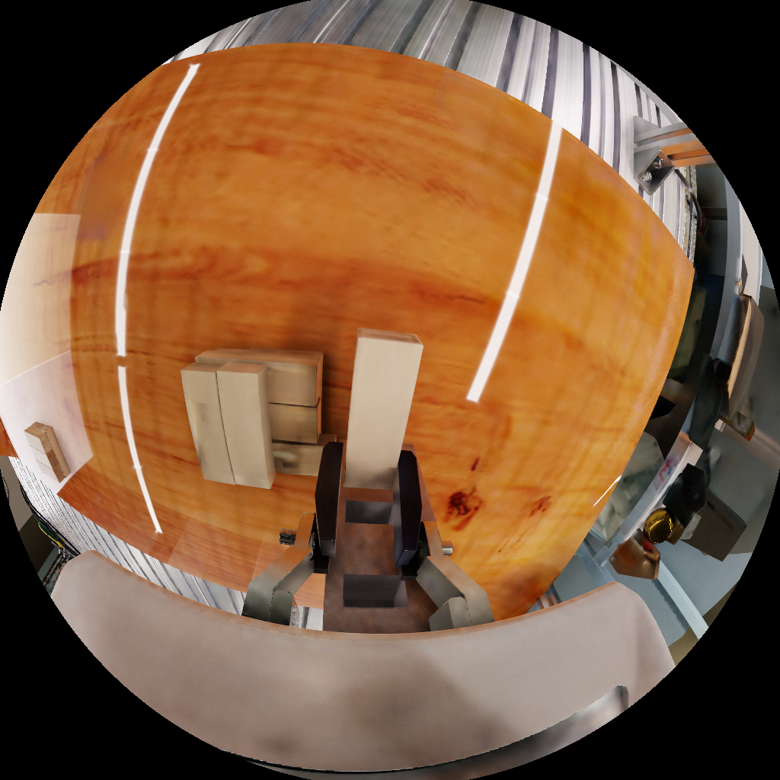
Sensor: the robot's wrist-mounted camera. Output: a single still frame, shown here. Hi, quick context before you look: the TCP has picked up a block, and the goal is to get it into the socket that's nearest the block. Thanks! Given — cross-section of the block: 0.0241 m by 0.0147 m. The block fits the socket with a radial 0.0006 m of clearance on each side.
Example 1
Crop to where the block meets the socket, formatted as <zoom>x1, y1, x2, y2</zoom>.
<zoom>220, 290, 520, 590</zoom>
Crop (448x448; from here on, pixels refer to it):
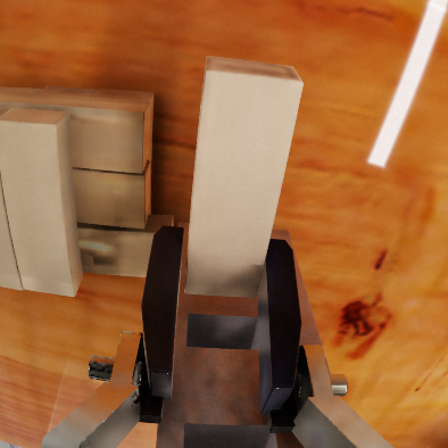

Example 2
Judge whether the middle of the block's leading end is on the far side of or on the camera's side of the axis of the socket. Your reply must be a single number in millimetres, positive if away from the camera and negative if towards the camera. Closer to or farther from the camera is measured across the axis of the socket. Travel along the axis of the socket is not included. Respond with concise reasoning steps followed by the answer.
Leading end at (220, 281), socket at (224, 331)
Gap along the axis ≈ 13.6 mm
Pushed straight in, it lands at (216, 308)
Its miss has a component of 21.2 px away from the camera
Scale that way ≈ 1.97 px/mm
Offset = 21.2 / 1.97 = 10.8 mm
So: 10.8

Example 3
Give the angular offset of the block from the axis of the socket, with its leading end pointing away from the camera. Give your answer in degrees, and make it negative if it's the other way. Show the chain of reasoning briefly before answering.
If it were straight, the block would be seen about 50° from end-on
It's seen about 45° from end-on
Its back end leans 50 - 45 = 5° towards the camera, so its leading end points away from the camera
So: 5

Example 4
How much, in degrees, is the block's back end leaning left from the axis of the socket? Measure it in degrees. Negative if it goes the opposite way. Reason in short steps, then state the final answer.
Leading end at (220, 281)
50 mm back along its center line: (239, 154)
If it were straight, that would be at (238, 147)
The difference has a component of 1.6 px right
At about 3.54 px/mm, that's 1.6 / 3.54 = 0.5 mm
Its back end leans asin(0.5 / 50) = 1° that way, so its leading end points left
So: -1

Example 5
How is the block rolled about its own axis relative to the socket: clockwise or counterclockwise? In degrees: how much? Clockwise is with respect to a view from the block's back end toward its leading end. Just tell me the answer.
counterclockwise, 1°

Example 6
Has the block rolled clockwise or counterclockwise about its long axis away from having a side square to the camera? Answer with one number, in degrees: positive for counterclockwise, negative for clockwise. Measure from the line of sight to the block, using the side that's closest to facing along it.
7

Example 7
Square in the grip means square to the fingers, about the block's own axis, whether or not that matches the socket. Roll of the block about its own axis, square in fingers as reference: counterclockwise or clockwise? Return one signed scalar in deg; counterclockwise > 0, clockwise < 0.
1

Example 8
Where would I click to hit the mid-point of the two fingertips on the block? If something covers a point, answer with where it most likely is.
(223, 253)

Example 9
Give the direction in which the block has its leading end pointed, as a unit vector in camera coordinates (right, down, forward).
[-0.15, 0.88, 0.44]
